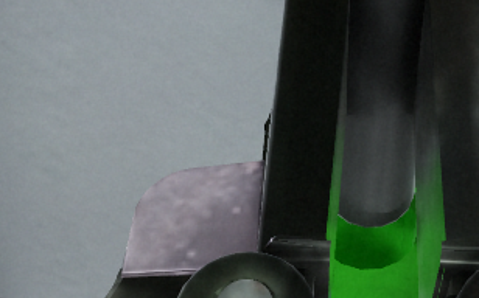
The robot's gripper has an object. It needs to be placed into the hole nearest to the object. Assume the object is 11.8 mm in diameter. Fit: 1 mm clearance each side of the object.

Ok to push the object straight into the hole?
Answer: Not yet. Shift the object 2.2 mm to the near side. Then push it straight in.
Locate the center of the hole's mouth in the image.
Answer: (367, 225)
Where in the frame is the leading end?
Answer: (370, 197)
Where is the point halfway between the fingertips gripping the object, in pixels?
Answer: (383, 28)
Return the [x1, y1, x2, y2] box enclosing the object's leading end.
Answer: [327, 164, 412, 233]
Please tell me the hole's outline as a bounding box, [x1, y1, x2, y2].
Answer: [316, 185, 418, 269]
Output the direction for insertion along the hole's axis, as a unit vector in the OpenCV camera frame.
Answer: [-0.11, 0.76, 0.65]
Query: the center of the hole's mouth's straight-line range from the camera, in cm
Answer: 16.4 cm
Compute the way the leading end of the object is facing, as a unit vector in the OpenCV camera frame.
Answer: [-0.09, 0.76, 0.64]
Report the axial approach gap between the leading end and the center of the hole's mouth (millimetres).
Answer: 3.3 mm
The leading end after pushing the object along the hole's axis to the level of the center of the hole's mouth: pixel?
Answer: (368, 212)
